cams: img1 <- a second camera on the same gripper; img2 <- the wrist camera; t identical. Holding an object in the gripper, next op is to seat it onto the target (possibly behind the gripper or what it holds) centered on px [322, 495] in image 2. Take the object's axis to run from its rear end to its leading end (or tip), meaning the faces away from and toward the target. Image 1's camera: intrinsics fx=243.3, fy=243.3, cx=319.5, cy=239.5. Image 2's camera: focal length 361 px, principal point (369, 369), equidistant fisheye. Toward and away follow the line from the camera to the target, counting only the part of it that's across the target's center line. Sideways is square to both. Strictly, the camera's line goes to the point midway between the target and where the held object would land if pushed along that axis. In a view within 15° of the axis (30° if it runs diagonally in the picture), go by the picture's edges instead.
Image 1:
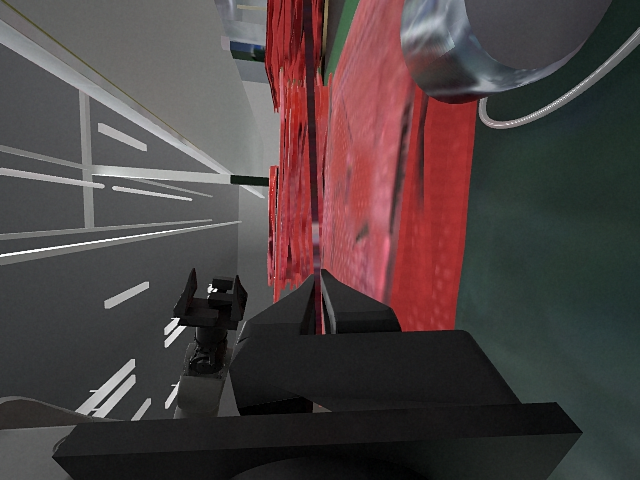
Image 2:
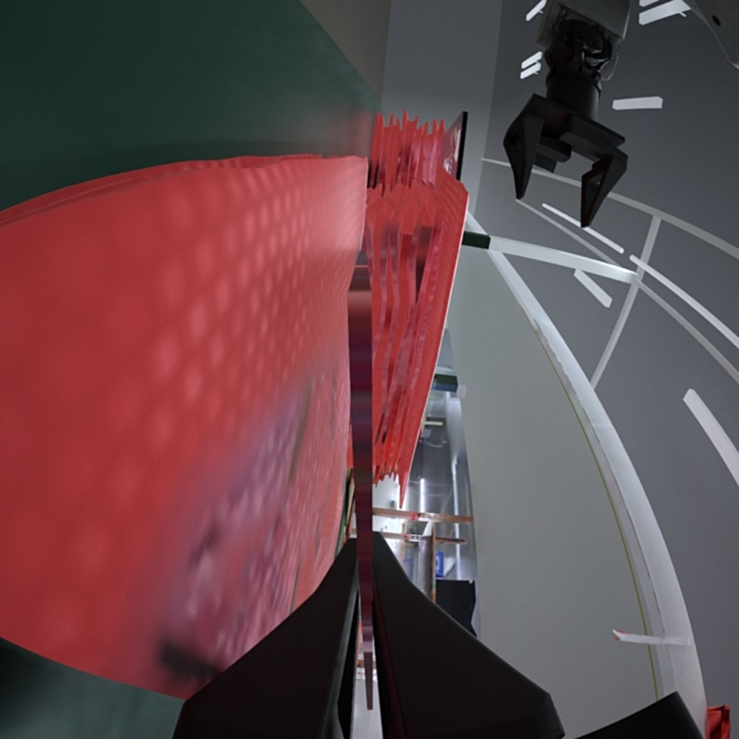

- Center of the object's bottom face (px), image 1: (317, 197)
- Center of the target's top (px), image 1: (341, 209)
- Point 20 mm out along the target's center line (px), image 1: (317, 208)
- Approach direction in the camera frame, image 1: [0.99, 0.04, 0.13]
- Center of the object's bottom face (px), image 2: (362, 507)
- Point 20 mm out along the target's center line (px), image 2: (362, 501)
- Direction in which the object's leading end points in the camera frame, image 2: [-1.00, 0.01, -0.01]
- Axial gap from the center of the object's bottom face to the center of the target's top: 20.1 mm
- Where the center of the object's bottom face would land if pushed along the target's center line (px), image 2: (323, 501)
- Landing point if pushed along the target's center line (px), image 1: (341, 199)
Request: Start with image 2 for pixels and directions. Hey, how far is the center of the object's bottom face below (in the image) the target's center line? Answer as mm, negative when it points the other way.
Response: 2.9
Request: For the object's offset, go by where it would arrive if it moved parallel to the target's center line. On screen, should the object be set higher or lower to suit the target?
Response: higher
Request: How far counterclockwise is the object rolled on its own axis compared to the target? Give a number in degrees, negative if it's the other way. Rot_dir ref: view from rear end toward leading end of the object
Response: -10.6
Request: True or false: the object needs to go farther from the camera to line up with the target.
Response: False
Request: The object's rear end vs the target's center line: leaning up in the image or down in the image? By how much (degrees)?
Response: Up, 8.4°
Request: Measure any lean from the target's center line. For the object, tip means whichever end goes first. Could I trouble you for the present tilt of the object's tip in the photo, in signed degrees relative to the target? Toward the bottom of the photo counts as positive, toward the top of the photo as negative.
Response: +8.4°
